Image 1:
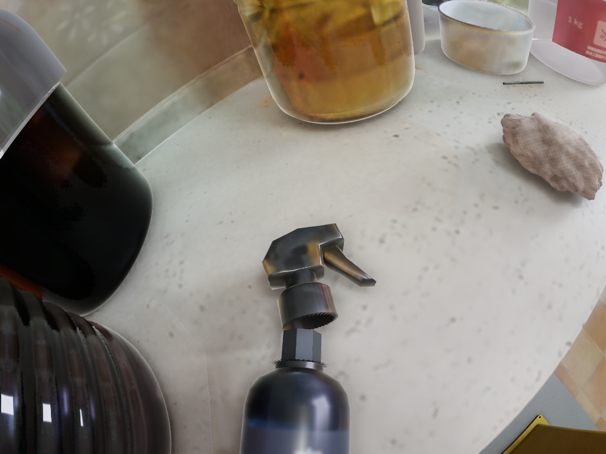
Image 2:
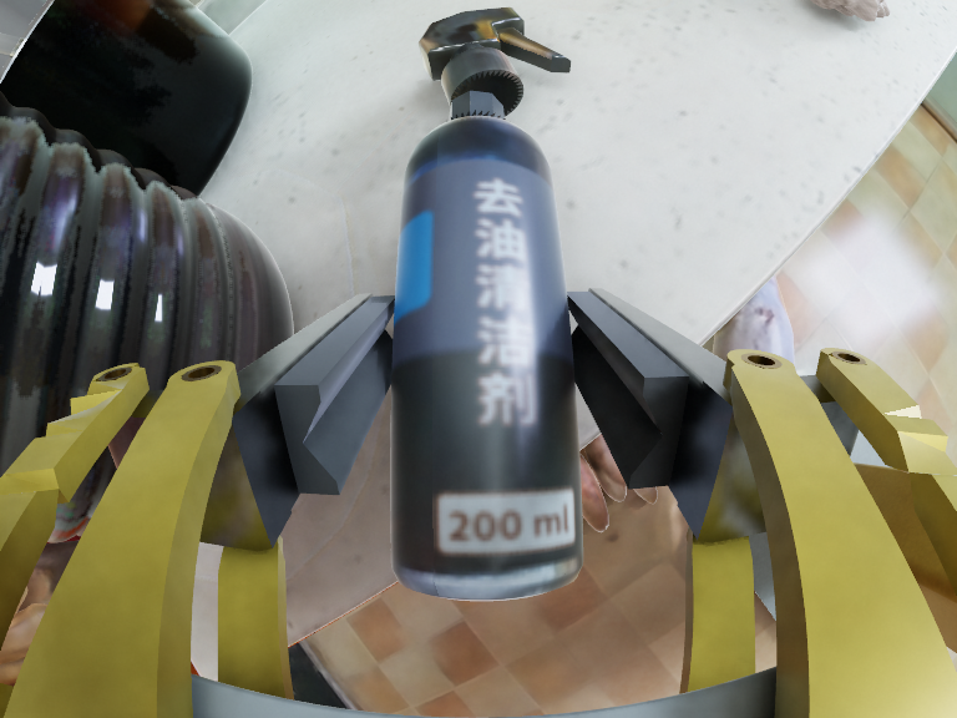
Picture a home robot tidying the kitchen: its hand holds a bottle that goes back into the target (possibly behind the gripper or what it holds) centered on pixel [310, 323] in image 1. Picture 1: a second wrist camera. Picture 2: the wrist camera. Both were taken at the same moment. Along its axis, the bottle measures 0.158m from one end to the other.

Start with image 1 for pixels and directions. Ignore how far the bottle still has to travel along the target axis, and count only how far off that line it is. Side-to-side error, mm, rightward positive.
-6.1 mm
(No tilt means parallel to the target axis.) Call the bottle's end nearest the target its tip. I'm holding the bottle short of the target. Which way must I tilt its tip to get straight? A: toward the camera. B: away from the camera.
A
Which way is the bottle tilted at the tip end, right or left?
Right
